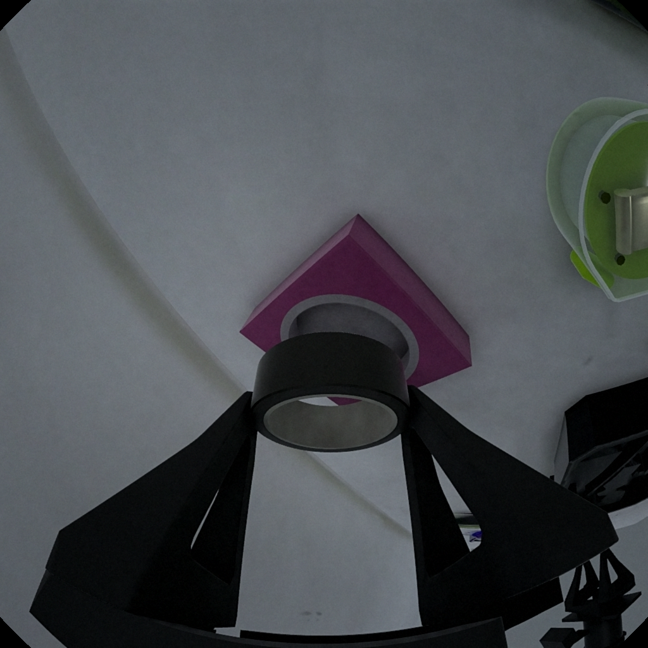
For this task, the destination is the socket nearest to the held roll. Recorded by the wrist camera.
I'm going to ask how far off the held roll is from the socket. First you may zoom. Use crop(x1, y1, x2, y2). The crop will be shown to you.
crop(250, 150, 520, 420)
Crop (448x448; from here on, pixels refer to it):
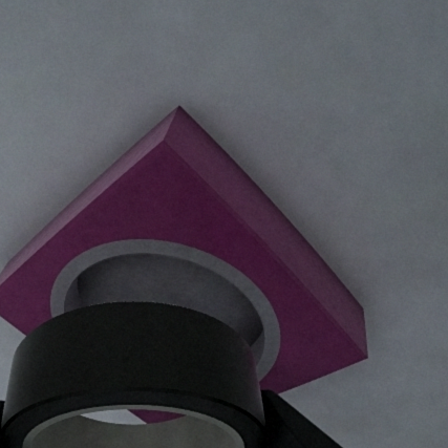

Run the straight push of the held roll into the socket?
No. Tilt the held roll's tail end 15 degrees left, pivoting on its leading end. Shift the held roll 3 mm right and 12 mm farther from the camera. Then slide it straight in.
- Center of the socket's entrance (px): (161, 334)
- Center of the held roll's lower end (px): (133, 380)
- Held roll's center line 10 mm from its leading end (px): (133, 422)
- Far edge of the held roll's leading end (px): (118, 434)
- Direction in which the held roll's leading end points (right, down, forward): [0.02, -0.73, 0.69]
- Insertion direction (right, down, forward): [0.26, -0.67, 0.69]
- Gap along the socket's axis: 25 mm
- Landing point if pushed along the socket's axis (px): (159, 300)
